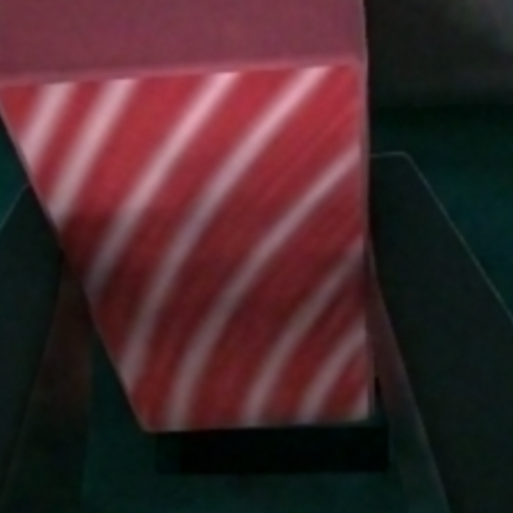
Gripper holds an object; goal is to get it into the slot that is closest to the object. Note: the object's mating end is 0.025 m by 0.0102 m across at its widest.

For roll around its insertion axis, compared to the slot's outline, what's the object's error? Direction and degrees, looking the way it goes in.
Counterclockwise 3°

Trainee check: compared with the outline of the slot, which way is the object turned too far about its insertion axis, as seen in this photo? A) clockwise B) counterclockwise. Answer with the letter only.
B

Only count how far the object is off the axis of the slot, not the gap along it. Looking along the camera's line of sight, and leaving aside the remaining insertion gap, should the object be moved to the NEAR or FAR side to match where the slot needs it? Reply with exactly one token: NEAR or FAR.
NEAR
